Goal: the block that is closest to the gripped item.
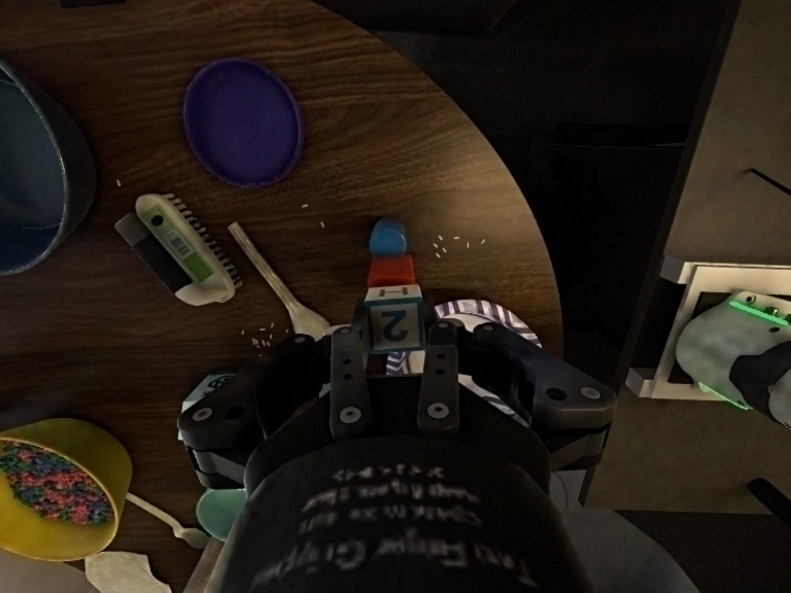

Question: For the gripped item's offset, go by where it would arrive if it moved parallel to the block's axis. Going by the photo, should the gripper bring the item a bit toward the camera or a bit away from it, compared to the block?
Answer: A bit toward the camera, 3 mm.

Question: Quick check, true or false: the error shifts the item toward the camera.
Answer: False

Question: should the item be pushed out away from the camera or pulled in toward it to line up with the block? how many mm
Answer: pulled in toward the camera, 3 mm

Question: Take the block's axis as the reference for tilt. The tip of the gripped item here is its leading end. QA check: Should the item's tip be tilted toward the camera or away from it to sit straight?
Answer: The tip should be tilted 6° toward the camera.

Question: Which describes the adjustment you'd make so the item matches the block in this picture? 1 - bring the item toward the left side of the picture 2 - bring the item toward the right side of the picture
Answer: 1

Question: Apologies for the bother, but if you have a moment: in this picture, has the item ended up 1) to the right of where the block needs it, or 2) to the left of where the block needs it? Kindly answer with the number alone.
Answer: 1
